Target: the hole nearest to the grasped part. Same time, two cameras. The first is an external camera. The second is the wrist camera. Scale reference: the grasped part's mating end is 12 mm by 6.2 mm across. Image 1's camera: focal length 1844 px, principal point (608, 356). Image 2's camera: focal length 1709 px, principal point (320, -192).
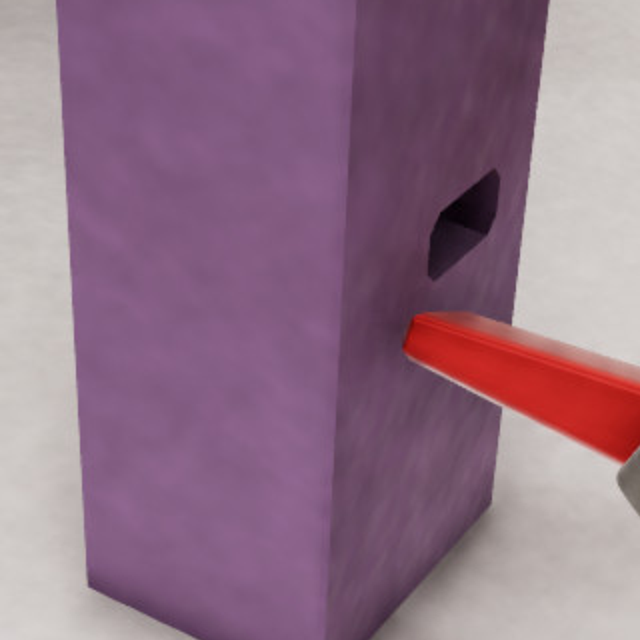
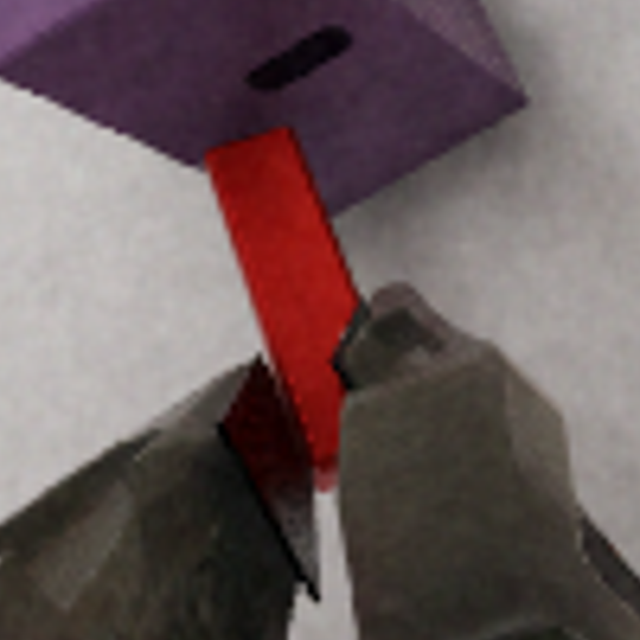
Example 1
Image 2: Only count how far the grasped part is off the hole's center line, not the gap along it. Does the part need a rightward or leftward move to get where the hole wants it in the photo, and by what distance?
Rightward, 9.5 mm
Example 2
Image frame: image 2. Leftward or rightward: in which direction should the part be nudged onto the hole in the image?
Rightward
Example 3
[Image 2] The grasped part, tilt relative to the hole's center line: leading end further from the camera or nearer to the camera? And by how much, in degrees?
0°
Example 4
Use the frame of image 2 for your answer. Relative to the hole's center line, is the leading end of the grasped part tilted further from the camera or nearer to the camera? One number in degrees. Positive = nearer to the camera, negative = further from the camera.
0
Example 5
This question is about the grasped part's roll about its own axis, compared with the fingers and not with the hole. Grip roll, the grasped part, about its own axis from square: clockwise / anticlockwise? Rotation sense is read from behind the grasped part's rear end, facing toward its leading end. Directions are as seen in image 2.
Clockwise
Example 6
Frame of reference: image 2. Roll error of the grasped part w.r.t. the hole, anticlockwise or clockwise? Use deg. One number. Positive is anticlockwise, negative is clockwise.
-29
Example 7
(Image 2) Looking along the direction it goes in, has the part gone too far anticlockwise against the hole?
No
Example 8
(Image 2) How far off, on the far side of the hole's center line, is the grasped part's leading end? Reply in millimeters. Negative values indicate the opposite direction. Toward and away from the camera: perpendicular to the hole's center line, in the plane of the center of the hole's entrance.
8.3
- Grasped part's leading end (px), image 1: (426, 329)
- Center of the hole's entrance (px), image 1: (464, 224)
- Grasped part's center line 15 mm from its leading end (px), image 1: (565, 387)
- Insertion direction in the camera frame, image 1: [-0.89, -0.35, 0.29]
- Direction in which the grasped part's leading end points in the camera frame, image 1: [-0.88, -0.36, 0.30]
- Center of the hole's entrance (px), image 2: (299, 60)
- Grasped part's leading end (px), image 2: (246, 138)
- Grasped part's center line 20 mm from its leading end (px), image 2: (298, 286)
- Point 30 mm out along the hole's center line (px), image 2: (390, 284)
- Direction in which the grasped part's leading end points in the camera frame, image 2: [-0.33, -0.76, 0.56]
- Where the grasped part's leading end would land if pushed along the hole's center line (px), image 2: (238, 117)
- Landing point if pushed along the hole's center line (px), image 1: (398, 318)
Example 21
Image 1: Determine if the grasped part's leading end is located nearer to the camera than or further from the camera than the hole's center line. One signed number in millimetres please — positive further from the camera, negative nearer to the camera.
-6.7
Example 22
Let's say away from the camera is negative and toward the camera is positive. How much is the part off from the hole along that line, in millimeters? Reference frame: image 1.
+6.7 mm
